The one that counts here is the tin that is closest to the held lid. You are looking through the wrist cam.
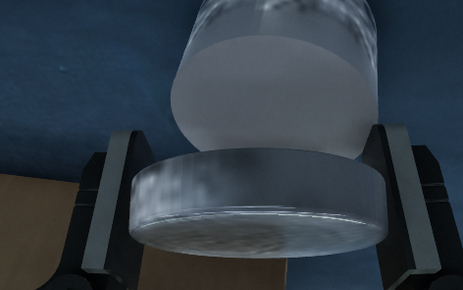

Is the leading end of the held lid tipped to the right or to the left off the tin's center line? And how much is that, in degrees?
10° left
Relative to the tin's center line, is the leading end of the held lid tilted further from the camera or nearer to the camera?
nearer
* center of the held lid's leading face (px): (256, 192)
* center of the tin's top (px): (270, 119)
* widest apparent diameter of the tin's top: 209 px
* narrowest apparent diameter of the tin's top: 139 px
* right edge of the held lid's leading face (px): (379, 193)
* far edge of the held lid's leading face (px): (246, 218)
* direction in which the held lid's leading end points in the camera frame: [0.01, -0.94, 0.35]
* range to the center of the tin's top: 12.7 cm
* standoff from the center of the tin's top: 24.7 mm
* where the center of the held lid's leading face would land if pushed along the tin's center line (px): (268, 119)
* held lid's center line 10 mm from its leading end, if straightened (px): (250, 227)
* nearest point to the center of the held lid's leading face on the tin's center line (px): (257, 192)
